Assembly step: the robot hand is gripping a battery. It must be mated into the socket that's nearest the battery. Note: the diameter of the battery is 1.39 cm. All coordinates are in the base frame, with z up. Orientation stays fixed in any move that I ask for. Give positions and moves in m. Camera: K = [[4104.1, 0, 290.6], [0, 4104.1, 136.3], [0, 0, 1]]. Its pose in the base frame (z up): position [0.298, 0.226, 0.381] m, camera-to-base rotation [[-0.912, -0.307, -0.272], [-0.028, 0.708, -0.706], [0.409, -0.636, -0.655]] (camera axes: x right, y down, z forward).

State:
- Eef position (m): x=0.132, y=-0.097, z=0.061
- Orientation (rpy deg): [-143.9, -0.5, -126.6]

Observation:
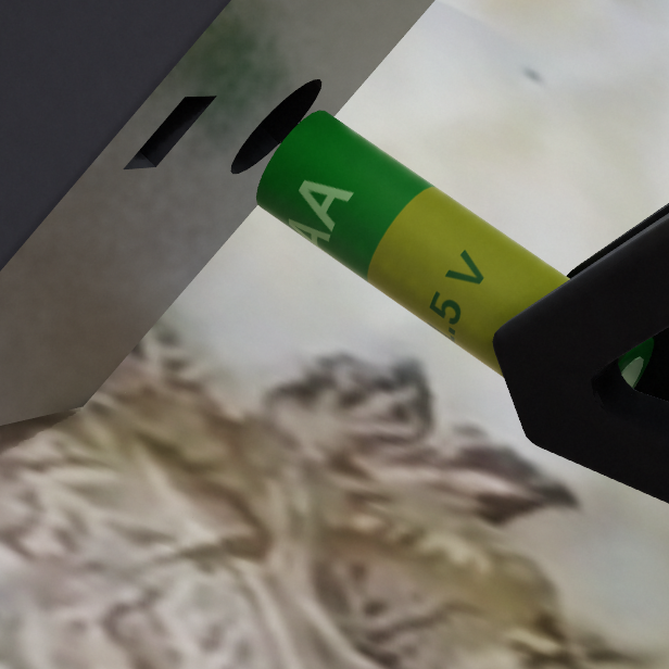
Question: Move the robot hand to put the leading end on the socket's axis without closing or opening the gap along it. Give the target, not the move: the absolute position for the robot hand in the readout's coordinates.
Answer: x=0.129, y=-0.101, z=0.059
